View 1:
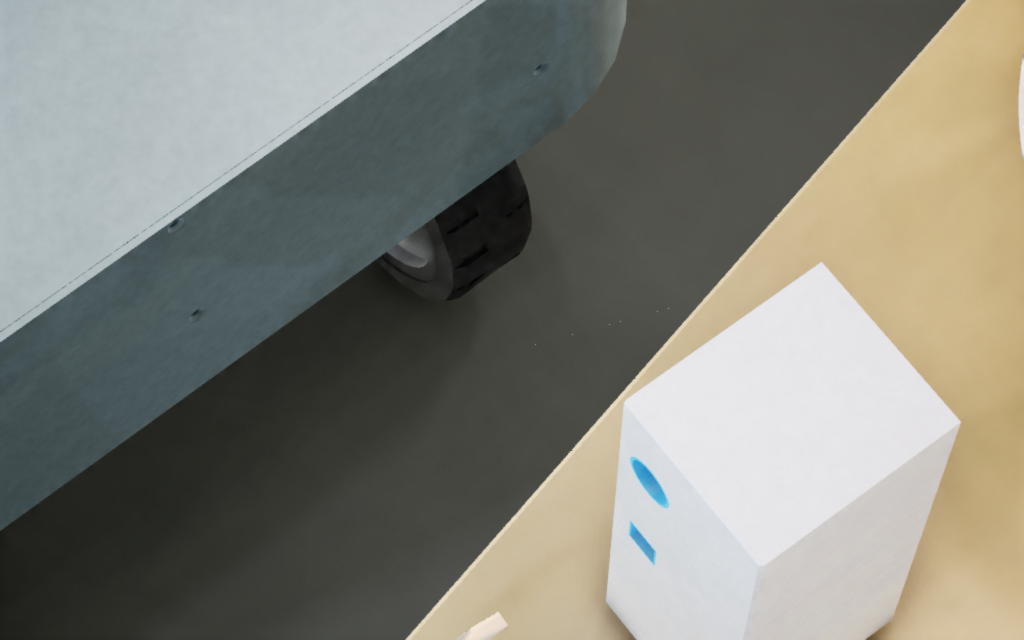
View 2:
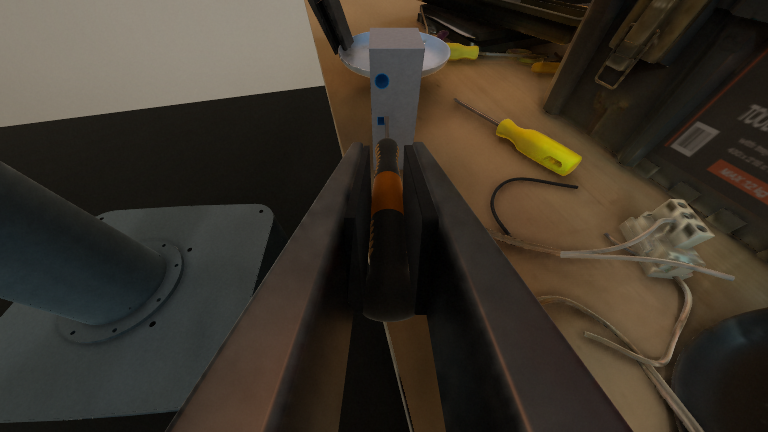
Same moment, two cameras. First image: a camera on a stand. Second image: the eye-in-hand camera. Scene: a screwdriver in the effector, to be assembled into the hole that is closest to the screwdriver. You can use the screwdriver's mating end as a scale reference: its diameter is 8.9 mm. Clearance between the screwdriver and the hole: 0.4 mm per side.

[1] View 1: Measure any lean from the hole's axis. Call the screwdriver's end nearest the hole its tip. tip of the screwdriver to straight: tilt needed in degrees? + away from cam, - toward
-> -7°
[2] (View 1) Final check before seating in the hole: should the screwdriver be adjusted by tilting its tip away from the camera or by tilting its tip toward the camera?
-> It should be adjusted by tilting its tip 7° toward the camera.
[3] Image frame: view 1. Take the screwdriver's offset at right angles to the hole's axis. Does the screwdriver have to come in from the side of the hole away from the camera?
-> Yes
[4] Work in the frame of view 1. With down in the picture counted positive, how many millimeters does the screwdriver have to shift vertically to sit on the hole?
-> -4.6 mm
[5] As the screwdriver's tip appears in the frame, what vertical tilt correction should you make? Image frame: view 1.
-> Tip tilted up
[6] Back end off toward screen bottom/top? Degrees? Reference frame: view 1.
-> Toward screen top, 3°
